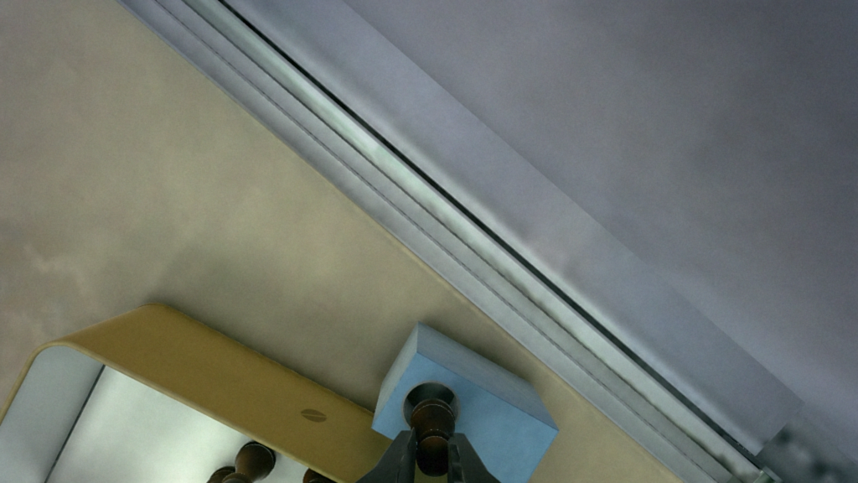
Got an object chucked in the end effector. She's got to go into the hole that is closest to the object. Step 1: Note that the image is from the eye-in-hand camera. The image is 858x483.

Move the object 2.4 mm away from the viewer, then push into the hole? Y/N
No. That move goes the wrong way. Move the object 2.4 mm toward the viewer. Then guide it straight in.
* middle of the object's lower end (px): x=432, y=417
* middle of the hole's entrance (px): x=430, y=409
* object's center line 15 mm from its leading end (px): x=433, y=440
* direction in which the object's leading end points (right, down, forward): [-0.02, -0.09, 1.00]
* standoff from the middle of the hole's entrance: 1.7 mm
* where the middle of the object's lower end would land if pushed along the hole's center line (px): x=432, y=415
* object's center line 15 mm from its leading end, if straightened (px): x=433, y=440
